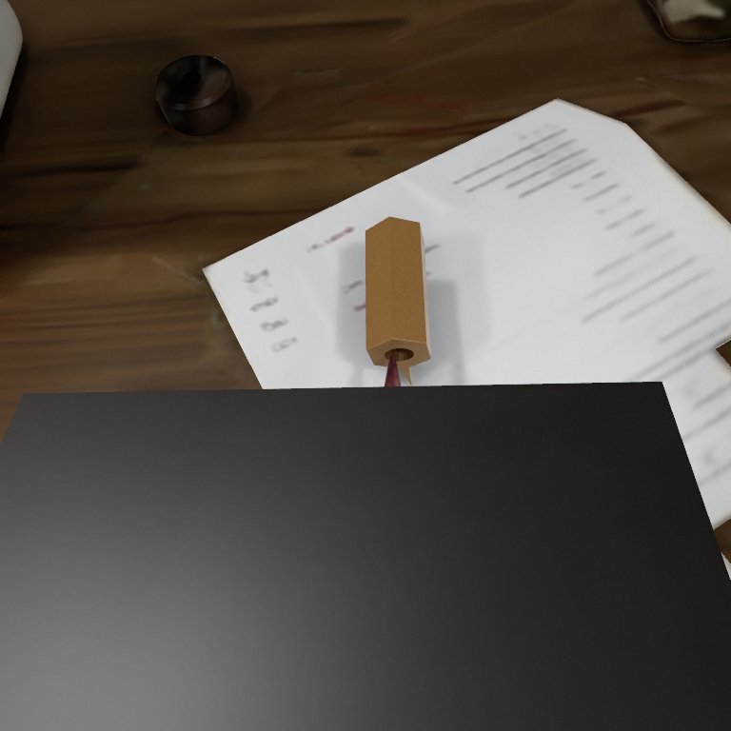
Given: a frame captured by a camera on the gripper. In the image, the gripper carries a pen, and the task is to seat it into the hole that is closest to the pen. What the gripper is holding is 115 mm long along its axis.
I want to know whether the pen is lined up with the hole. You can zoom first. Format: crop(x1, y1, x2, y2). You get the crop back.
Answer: crop(330, 320, 430, 420)
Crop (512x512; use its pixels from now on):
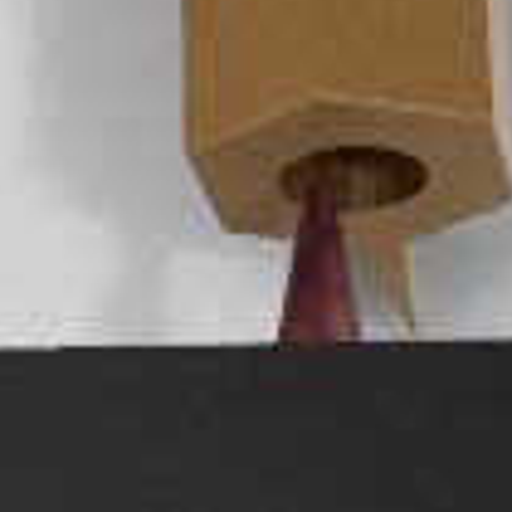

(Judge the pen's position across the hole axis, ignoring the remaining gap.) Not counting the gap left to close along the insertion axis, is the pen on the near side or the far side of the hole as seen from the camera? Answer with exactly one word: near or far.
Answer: near

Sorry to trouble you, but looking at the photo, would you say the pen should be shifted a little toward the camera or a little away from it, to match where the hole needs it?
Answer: away

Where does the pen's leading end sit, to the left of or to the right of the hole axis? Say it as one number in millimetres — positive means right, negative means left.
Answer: -2.4

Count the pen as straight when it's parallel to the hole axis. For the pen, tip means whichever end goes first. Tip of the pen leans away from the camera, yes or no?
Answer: Yes

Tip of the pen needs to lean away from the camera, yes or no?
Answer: No

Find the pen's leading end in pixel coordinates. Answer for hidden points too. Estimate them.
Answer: (318, 184)

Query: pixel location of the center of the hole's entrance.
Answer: (352, 179)

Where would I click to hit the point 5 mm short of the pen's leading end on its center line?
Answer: (318, 248)

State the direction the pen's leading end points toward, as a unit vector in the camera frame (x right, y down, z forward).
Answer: [0.02, -0.86, 0.51]

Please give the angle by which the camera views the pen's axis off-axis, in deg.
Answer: 58

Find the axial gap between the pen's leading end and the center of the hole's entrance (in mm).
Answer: 2.5

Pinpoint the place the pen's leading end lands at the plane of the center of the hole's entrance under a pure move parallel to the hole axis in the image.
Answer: (317, 151)
